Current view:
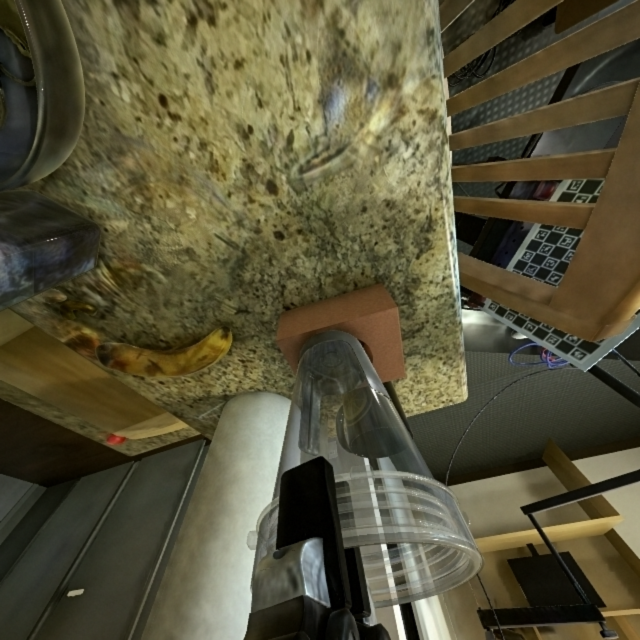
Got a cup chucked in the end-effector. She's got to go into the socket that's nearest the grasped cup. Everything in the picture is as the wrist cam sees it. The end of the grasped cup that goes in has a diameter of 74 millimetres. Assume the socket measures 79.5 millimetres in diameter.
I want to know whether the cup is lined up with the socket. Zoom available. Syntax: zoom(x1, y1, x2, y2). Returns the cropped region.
zoom(100, 260, 480, 640)
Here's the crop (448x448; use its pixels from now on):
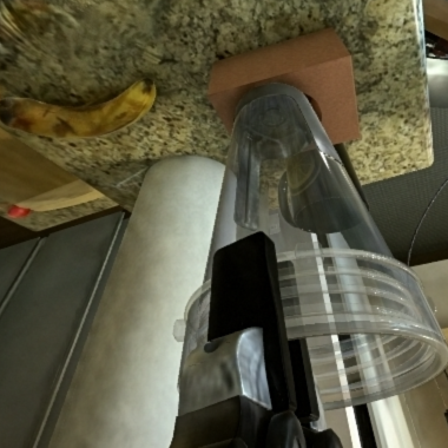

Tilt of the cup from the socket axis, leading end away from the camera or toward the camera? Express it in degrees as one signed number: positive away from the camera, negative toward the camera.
6

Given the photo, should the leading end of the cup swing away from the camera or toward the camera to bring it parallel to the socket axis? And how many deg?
toward, 6°

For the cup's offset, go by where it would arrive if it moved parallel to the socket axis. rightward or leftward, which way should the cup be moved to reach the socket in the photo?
rightward

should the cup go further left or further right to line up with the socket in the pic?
further right

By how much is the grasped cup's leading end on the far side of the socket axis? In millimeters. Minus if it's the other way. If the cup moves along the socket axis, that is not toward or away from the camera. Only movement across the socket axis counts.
-19.0

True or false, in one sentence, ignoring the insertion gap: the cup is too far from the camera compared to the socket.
False, it is not too far from the camera.

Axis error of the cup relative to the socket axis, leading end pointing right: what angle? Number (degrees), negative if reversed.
-1

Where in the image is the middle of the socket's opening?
(281, 121)

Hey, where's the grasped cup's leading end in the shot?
(272, 113)

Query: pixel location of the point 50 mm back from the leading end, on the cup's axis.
(279, 155)

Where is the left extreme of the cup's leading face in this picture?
(236, 118)

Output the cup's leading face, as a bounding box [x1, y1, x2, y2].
[236, 82, 309, 140]

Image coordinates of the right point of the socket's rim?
(322, 116)

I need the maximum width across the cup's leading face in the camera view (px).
73 px

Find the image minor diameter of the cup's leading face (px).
58 px

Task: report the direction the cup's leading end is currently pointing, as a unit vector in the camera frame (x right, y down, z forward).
[-0.05, -0.48, 0.88]

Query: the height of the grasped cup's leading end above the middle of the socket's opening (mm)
6.2 mm

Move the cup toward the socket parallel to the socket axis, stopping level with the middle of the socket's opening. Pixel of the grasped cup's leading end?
(272, 108)

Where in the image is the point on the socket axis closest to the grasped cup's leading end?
(282, 126)
